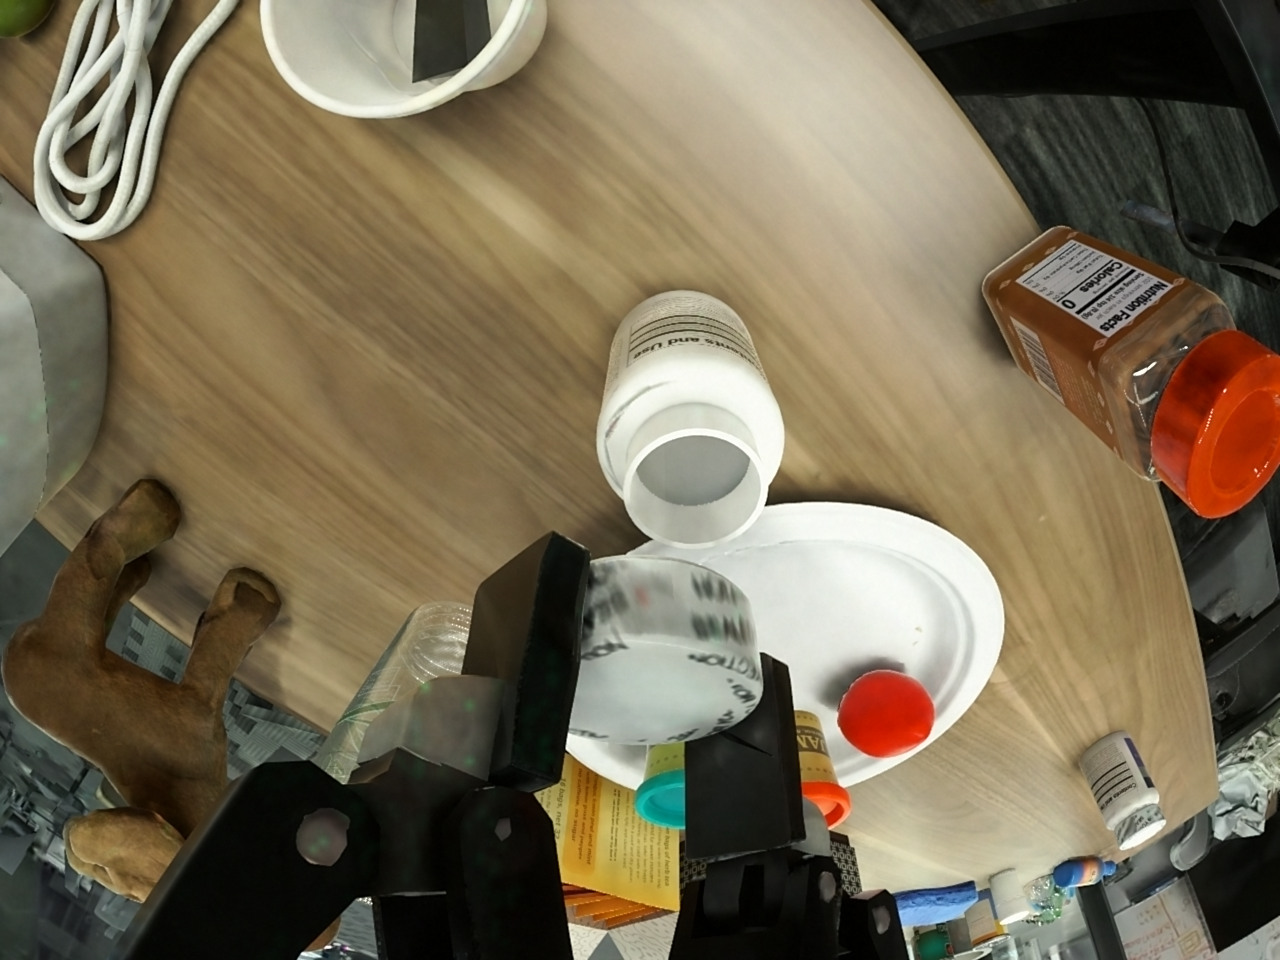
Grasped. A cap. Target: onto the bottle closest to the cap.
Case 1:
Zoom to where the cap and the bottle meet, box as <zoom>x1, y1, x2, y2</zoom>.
<zoom>310, 340, 760, 790</zoom>
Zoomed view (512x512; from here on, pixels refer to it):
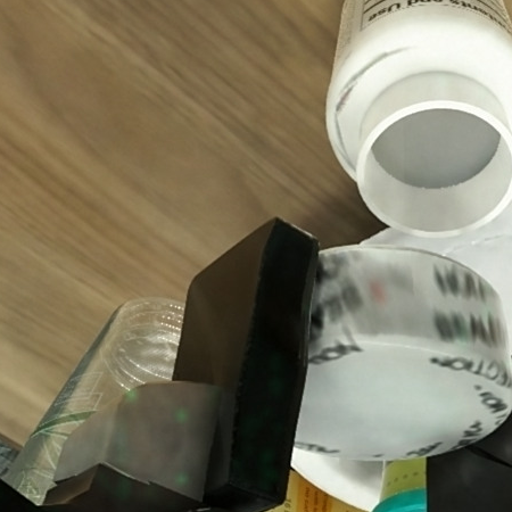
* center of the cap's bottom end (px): [377, 317]
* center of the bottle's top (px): [438, 174]
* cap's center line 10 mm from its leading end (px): [376, 375]
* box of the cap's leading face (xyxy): [251, 238, 503, 376]
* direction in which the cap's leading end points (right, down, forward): [0.01, -0.70, 0.72]
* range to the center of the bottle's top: 13.3 cm
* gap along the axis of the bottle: 34.3 mm
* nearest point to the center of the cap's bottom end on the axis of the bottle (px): [450, 301]
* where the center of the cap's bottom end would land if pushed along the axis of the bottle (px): [380, 189]

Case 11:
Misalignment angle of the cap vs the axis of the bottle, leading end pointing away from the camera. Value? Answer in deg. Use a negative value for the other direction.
-12

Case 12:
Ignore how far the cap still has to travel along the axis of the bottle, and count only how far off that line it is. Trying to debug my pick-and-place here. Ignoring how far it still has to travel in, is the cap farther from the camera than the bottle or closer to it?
Farther

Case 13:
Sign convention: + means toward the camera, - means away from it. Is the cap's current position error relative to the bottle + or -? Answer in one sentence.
The error is -.
